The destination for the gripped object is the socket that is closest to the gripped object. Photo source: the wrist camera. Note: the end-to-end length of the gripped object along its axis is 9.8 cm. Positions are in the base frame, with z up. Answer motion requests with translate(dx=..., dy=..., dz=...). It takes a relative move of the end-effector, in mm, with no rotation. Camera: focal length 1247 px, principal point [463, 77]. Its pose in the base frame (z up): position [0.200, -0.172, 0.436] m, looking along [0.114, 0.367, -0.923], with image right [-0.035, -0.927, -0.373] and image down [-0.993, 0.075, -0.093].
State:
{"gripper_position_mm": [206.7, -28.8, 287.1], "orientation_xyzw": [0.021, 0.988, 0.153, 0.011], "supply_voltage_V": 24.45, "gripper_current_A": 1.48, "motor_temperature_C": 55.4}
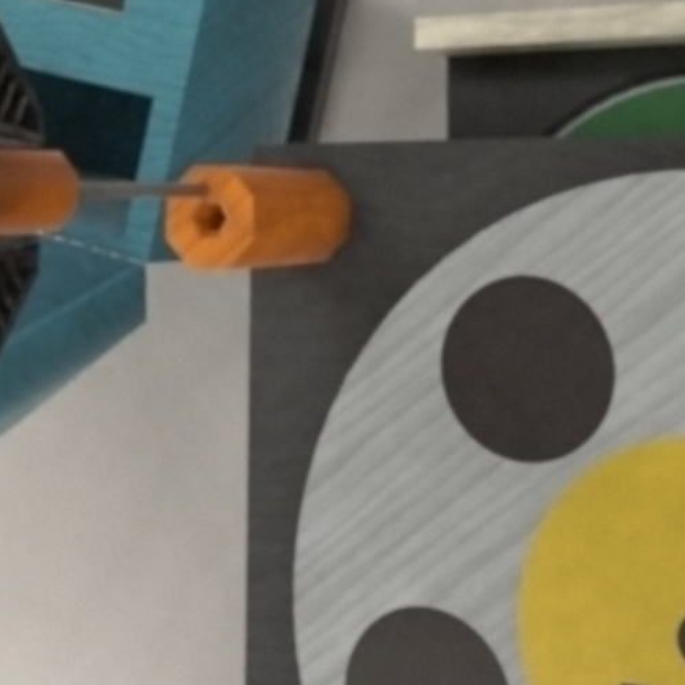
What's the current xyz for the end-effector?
[206.7, -28.8, 287.1]
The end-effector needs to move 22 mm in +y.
translate(dx=0.0, dy=22.0, dz=0.0)
